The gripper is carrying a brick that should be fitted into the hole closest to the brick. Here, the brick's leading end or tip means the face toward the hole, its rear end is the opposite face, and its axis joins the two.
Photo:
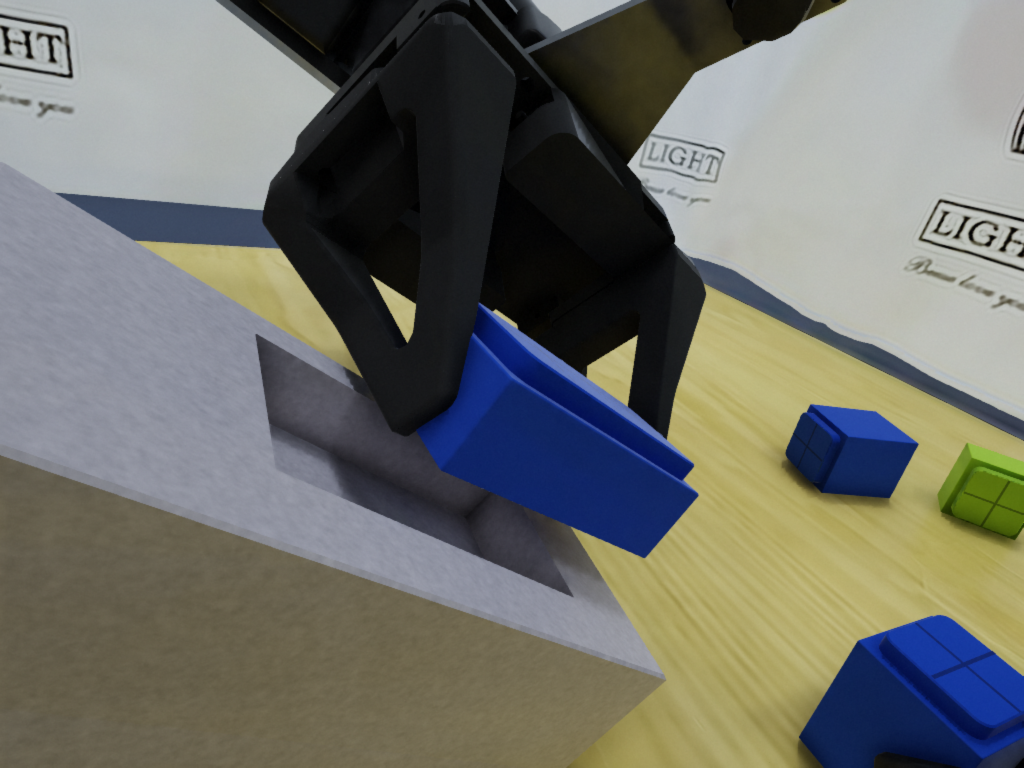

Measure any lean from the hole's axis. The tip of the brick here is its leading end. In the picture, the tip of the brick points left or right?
right
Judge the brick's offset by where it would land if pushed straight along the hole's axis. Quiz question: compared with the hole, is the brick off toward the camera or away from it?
Away from it
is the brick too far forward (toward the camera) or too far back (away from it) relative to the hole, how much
too far back, 21 mm
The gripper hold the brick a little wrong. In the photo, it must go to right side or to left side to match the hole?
Left side
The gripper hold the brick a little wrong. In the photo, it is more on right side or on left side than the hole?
Right side
